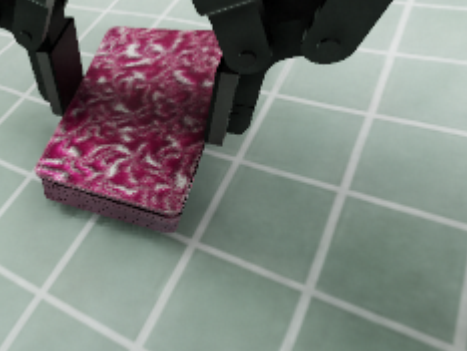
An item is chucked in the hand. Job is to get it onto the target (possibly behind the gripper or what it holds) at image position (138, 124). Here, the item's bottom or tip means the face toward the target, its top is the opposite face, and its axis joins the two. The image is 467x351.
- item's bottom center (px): (138, 109)
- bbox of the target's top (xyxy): [49, 60, 223, 215]
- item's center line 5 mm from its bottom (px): (137, 101)
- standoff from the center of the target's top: 11.2 mm
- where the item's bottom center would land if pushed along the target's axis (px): (137, 129)
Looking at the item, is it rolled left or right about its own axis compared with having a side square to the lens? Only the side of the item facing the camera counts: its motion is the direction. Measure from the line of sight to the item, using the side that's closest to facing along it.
left
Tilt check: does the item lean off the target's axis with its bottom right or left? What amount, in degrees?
right, 3 deg
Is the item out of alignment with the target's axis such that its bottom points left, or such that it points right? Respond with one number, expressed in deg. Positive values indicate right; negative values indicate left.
+3
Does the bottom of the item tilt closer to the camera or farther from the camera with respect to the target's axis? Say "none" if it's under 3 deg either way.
farther
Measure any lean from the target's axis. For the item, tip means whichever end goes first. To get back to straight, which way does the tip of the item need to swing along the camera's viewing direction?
Toward the camera
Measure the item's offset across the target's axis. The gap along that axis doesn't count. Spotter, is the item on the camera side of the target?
Yes
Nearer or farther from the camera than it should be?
nearer
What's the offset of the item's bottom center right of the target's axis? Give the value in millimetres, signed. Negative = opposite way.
-0.5
